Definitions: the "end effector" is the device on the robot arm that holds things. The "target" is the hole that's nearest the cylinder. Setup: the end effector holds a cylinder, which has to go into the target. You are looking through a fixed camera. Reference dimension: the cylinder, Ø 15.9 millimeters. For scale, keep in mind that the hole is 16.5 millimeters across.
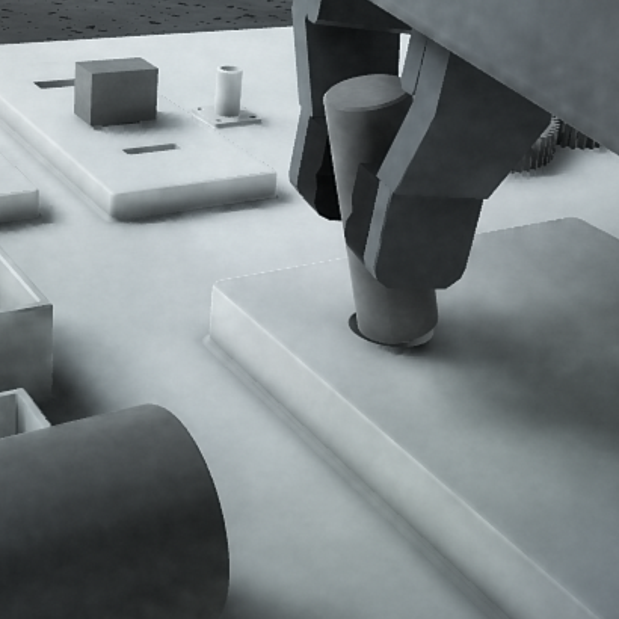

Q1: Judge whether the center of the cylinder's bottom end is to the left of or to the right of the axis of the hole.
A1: right
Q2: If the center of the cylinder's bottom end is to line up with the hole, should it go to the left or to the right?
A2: left
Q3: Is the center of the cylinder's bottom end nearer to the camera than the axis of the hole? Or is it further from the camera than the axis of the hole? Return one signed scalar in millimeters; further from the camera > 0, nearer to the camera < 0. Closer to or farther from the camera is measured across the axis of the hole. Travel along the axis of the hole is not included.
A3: -3.1
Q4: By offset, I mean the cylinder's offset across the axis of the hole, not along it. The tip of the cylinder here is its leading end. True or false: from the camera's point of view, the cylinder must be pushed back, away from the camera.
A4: True
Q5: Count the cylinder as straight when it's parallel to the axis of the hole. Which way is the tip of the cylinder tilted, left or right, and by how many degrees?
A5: Right, 13 degrees
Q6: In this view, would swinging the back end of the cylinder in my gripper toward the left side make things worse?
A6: Yes
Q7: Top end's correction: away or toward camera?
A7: away
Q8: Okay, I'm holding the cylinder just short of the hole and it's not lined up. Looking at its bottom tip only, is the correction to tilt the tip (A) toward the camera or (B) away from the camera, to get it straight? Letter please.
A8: A
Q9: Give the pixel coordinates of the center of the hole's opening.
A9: (390, 325)
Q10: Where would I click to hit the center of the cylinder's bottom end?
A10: (398, 322)
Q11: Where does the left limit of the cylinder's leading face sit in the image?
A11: (358, 324)
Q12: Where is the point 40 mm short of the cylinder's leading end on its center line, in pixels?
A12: (373, 137)
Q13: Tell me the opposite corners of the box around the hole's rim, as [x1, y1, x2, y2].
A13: [349, 307, 432, 346]
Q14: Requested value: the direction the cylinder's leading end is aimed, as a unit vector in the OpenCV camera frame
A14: [0.15, 0.88, 0.46]
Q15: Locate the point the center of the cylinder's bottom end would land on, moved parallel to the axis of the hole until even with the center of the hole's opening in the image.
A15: (396, 333)
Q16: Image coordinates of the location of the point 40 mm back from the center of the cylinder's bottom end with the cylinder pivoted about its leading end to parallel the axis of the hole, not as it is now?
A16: (424, 129)
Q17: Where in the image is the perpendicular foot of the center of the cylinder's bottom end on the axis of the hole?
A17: (392, 314)
